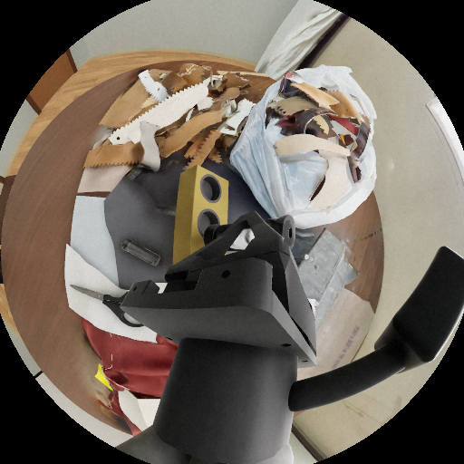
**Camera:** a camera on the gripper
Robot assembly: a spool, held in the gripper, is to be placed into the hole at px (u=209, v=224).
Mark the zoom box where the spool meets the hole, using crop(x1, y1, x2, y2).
crop(150, 160, 310, 320)
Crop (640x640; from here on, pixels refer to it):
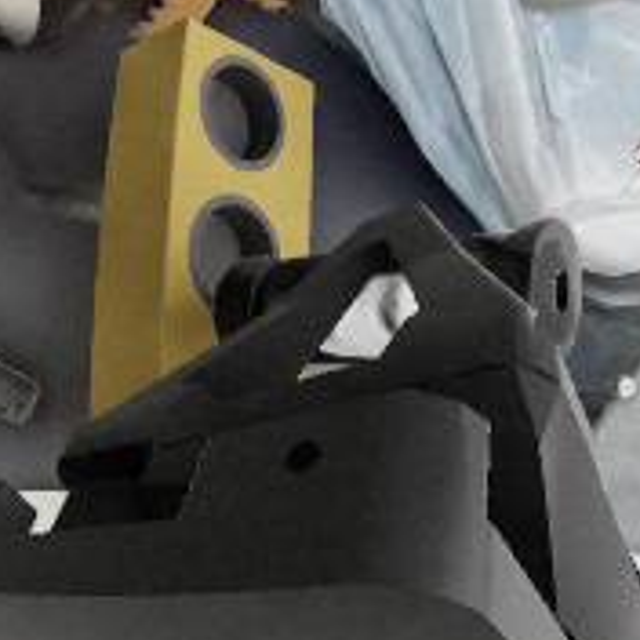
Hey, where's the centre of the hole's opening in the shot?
(237, 256)
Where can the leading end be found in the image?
(253, 313)
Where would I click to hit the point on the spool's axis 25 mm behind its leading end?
(327, 308)
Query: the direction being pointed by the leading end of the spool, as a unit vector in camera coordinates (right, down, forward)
[-0.74, 0.07, 0.67]
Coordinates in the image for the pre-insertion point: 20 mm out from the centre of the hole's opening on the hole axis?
(288, 248)
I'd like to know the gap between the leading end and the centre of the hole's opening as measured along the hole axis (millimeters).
21.4
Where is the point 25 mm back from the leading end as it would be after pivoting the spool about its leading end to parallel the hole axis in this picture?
(332, 308)
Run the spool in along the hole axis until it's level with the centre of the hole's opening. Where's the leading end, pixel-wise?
(198, 317)
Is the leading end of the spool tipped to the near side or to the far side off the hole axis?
far side
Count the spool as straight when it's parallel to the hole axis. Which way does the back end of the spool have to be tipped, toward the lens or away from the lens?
Away from the lens
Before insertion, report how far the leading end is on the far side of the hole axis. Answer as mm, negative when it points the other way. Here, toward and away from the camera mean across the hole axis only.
-17.8
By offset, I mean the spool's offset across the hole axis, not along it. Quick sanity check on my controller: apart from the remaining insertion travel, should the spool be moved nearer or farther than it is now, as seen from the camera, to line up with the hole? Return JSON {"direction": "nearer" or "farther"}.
{"direction": "farther"}
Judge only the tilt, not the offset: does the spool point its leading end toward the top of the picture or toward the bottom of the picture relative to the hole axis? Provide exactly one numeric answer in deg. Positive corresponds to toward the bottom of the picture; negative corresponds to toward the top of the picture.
0
